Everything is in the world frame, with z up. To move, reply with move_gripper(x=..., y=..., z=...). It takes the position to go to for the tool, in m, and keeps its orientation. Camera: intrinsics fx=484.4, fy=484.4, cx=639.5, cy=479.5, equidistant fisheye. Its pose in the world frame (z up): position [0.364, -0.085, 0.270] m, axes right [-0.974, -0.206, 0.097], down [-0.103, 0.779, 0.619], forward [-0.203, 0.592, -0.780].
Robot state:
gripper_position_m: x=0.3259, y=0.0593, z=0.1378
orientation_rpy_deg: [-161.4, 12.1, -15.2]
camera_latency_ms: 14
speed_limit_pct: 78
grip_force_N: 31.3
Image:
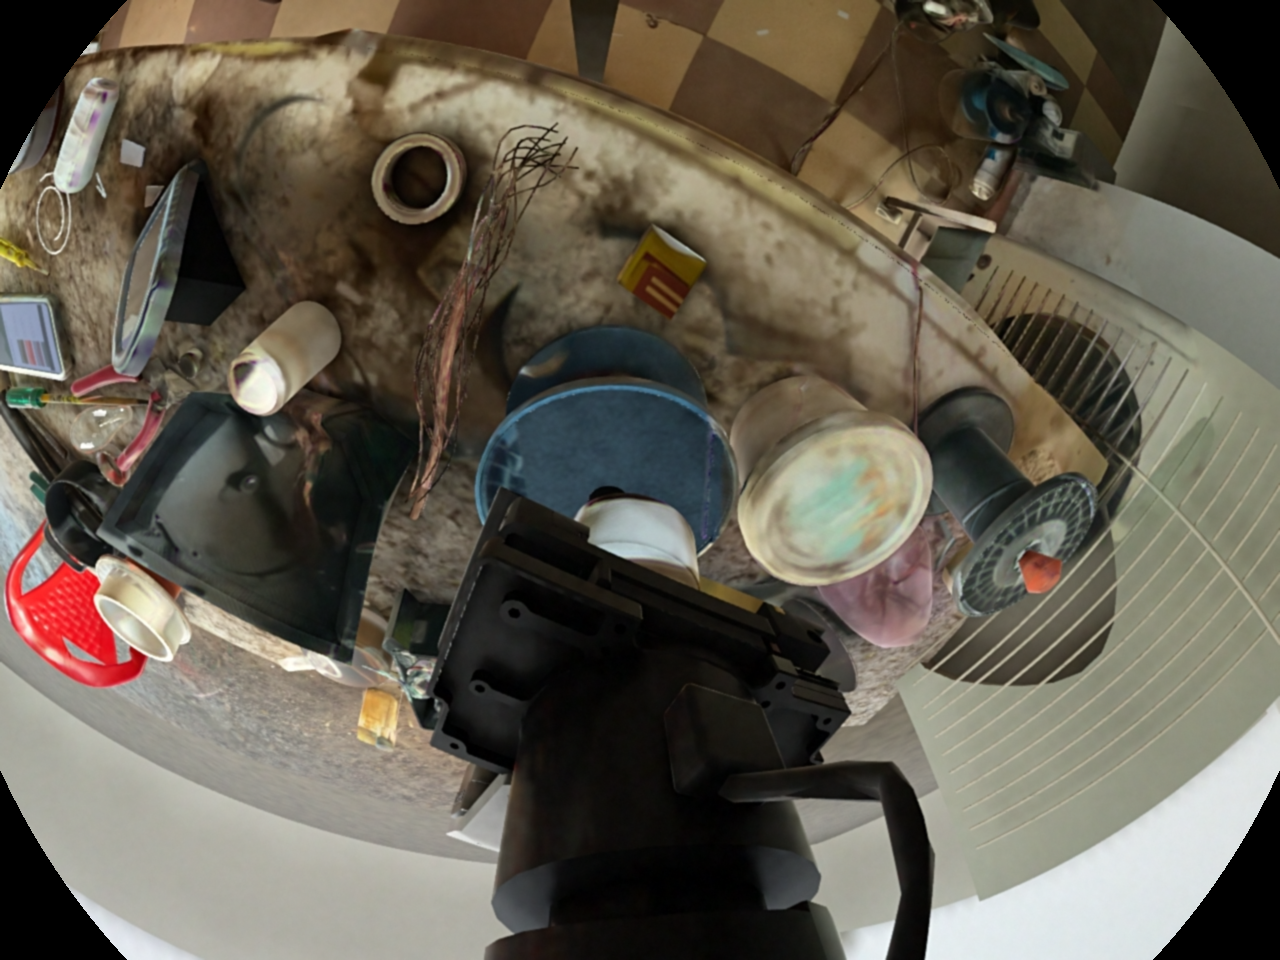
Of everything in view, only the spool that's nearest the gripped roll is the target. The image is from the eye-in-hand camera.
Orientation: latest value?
[-161.4, 12.1, -15.2]
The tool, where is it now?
x=0.3259, y=0.0593, z=0.1378
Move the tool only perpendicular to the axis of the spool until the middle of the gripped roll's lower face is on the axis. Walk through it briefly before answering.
Now at x=0.3259, y=0.0593, z=0.1378
Move by x=0.0060, y=0.0116, z=0.0000
x: 0.3259 + 0.0060 = 0.3319
y: 0.0593 + 0.0116 = 0.0709
z: 0.1378 + 0.0000 = 0.1378
Answer: move_gripper(x=0.3319, y=0.0709, z=0.1378)
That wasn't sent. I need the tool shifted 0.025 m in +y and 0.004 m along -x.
move_gripper(x=0.3219, y=0.0843, z=0.1378)
